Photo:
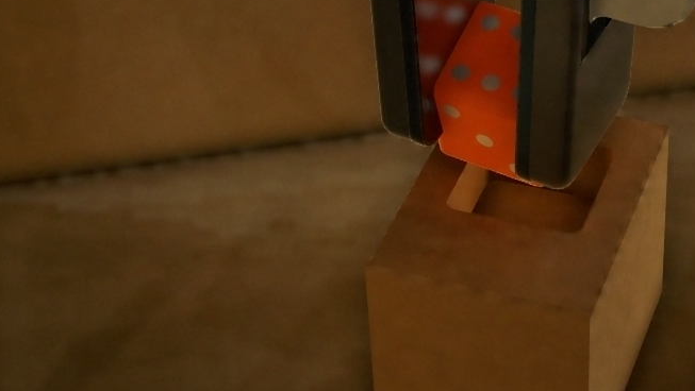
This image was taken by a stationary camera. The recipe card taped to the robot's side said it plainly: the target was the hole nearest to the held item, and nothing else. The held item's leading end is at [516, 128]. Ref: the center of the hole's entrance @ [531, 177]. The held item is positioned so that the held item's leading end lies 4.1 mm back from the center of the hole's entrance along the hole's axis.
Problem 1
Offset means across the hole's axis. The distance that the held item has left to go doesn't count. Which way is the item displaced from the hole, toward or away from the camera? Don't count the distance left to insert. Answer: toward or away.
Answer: away

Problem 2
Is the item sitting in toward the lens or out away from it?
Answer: out

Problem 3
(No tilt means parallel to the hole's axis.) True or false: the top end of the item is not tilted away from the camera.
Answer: True

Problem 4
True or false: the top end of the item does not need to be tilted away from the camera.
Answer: False

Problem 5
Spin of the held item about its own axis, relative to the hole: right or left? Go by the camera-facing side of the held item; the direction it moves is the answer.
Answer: Left

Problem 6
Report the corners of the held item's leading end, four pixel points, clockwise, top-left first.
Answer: [488, 66], [595, 101], [545, 194], [437, 155]

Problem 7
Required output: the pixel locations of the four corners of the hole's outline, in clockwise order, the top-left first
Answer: [487, 124], [617, 149], [579, 235], [443, 207]

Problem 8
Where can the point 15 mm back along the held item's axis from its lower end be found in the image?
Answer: [505, 58]

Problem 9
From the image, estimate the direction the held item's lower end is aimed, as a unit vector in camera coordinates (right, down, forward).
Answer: [0.13, 0.61, 0.78]

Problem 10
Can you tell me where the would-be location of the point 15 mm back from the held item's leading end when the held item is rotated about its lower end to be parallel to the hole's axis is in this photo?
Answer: [515, 33]

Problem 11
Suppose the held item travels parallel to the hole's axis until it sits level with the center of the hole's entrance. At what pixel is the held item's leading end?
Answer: [516, 153]

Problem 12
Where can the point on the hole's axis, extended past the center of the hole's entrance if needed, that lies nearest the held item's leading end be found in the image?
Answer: [531, 152]
